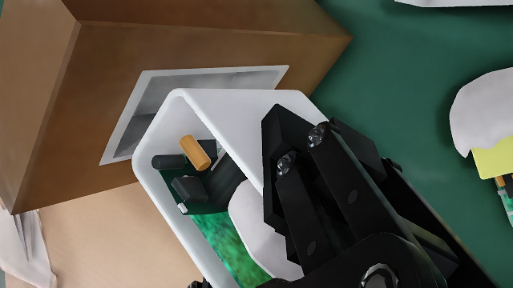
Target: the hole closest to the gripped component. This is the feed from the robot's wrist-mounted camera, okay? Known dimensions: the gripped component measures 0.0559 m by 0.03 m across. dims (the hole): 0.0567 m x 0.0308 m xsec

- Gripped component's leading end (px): (220, 119)
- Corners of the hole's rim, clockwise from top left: (150, 76), (281, 69), (239, 131), (111, 158)
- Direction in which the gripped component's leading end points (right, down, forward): [-0.60, -0.71, 0.37]
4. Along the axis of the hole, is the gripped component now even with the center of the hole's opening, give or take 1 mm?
No
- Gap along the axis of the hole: 7.3 mm
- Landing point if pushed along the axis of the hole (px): (206, 103)
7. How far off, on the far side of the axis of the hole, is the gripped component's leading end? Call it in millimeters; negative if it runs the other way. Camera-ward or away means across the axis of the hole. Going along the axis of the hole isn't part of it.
-2.5
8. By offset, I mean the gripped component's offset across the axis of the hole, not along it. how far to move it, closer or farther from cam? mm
farther, 2.5 mm
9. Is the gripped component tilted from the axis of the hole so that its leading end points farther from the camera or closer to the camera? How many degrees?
1° farther
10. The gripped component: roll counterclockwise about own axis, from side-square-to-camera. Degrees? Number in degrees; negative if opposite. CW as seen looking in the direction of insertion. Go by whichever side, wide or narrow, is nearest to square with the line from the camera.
+32
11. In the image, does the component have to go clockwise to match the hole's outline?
No.
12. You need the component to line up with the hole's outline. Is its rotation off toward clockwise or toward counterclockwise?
It's off toward clockwise.
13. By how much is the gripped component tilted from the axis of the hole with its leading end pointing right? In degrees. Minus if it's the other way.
+1
